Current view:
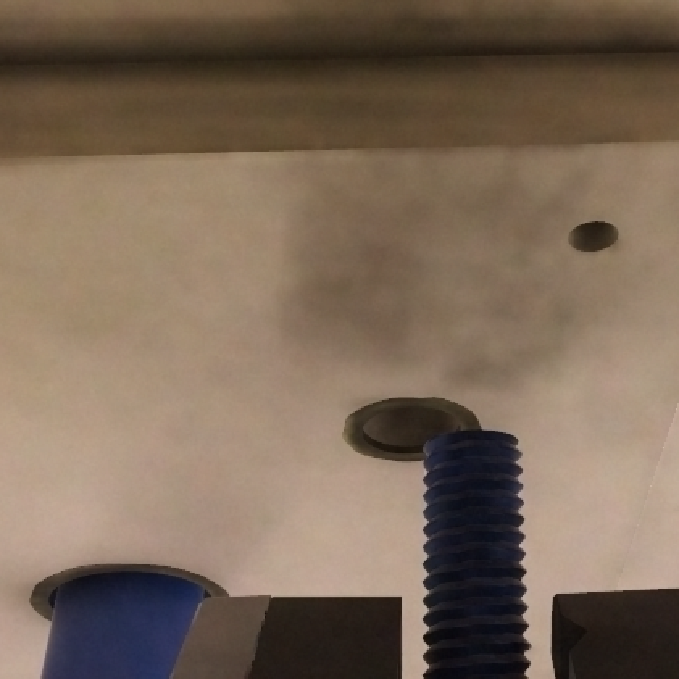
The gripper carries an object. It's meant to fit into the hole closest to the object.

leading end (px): [472, 443]
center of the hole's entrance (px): [411, 430]
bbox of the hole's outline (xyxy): [362, 406, 459, 453]
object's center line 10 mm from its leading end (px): [475, 573]
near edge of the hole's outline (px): [409, 406]
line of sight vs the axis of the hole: 63.2 degrees
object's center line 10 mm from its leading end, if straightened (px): [480, 566]
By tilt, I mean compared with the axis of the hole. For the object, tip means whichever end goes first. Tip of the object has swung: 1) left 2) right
2
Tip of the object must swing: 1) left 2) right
1
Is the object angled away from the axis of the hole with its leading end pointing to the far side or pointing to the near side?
near side
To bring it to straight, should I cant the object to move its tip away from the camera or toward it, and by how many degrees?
Tip away from the camera, 11.2°
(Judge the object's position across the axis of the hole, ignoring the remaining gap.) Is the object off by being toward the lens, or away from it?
Toward the lens, 7.3 mm.
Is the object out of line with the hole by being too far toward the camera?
Yes
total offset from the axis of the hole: 9.0 mm
